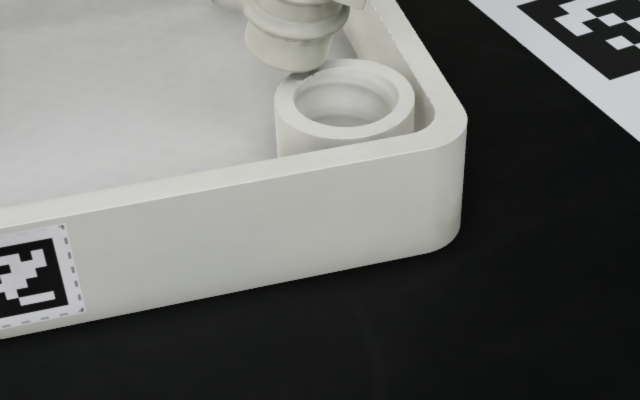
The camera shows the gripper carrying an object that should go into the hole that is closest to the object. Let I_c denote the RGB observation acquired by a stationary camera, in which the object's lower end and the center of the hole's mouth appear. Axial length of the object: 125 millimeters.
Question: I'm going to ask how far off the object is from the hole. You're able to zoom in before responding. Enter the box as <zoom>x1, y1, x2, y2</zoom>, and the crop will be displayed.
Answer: <zoom>160, 0, 490, 330</zoom>
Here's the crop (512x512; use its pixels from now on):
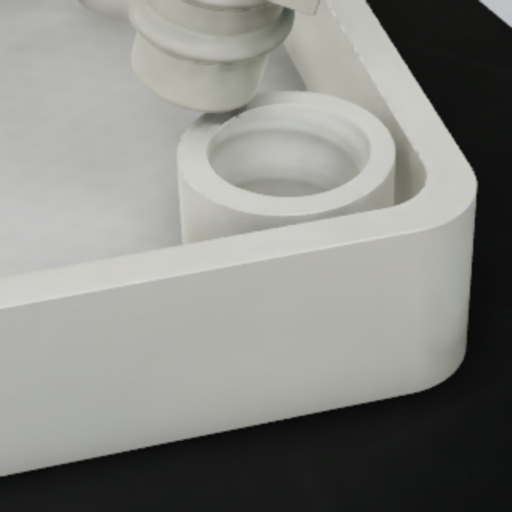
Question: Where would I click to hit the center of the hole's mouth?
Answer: [288, 149]
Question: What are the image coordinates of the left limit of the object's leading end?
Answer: [129, 63]
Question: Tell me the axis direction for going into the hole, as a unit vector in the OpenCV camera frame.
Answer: [0.03, 0.77, 0.64]
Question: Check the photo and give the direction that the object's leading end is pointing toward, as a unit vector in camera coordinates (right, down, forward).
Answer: [-0.25, 0.71, 0.66]
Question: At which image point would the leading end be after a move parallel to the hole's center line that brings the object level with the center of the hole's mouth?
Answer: [195, 101]
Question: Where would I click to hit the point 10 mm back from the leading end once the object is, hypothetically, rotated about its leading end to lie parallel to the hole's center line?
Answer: [190, 18]
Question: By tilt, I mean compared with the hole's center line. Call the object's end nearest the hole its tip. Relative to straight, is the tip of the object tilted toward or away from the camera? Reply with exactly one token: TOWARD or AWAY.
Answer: AWAY
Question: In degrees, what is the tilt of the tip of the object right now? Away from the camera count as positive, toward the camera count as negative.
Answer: +4°
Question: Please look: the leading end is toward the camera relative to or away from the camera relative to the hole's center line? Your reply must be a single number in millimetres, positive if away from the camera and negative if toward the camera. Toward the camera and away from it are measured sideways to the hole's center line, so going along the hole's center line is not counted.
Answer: +14
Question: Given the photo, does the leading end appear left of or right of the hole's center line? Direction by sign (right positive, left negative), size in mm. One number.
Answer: -14
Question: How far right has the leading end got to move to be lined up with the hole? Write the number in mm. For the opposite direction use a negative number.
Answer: +14
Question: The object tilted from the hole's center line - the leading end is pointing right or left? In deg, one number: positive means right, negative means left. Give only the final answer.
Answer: -16
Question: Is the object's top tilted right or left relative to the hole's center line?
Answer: right
